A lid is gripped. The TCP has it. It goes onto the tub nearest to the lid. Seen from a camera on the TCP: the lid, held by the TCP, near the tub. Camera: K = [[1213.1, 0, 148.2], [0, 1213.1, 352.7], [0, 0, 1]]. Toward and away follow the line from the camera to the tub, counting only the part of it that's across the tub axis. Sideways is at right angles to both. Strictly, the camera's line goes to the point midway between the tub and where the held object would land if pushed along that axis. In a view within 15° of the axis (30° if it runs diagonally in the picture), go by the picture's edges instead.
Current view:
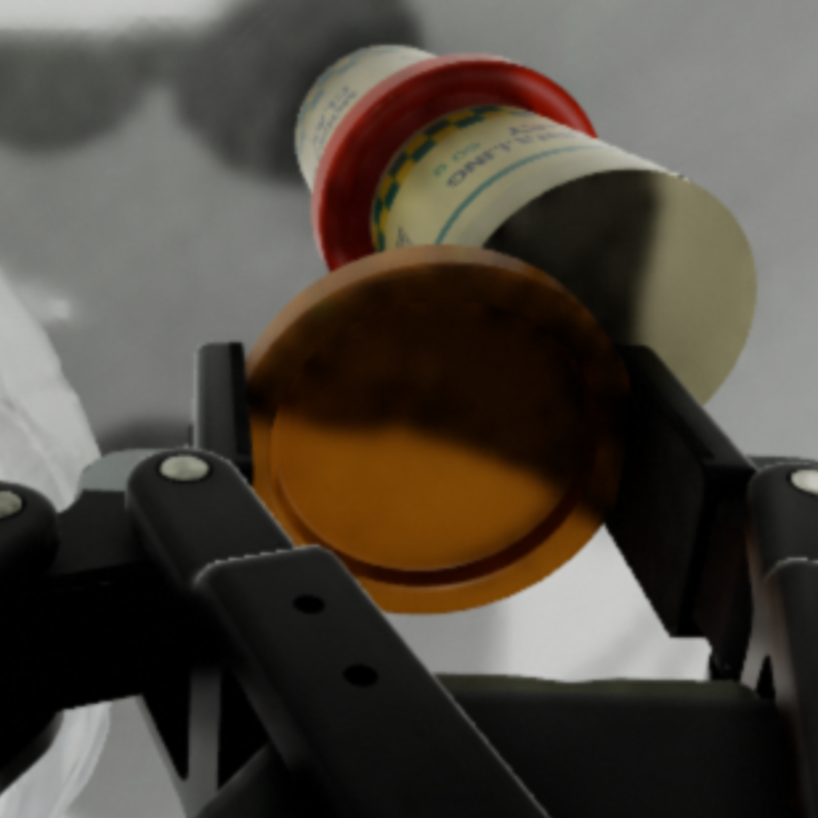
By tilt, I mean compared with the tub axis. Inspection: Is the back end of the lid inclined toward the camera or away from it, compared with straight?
The back end is inclined 5° toward the camera.

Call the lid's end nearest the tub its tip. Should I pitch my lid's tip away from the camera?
No.

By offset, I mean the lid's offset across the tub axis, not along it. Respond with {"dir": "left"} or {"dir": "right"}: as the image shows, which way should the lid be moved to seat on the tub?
{"dir": "right"}

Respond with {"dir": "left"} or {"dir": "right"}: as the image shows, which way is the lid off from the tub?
{"dir": "left"}

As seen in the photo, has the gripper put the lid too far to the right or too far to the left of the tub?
It has put it too far to the left.

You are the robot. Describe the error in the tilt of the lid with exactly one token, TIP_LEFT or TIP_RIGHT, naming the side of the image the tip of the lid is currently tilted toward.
TIP_RIGHT
